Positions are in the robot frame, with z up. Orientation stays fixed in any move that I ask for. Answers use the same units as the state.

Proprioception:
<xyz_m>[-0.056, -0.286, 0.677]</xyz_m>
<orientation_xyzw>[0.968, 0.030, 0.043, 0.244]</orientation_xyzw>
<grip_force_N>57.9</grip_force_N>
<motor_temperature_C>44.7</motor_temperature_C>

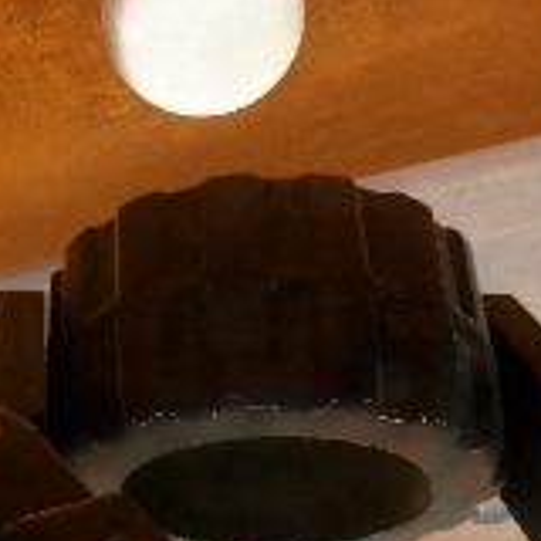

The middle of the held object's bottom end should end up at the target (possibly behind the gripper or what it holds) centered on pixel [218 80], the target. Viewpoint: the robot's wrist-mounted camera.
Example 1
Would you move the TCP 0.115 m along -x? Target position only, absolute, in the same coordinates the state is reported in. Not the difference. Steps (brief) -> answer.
Now at [-0.056, -0.286, 0.677]
Move by [-0.115, 0.000, 0.000]
x: -0.056 - 0.115 = -0.171
y: -0.286 + 0.000 = -0.286
z: 0.677 + 0.000 = 0.677
Answer: [-0.171, -0.286, 0.677]

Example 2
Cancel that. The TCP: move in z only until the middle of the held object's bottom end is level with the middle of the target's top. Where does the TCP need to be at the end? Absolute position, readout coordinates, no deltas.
[-0.056, -0.286, 0.634]
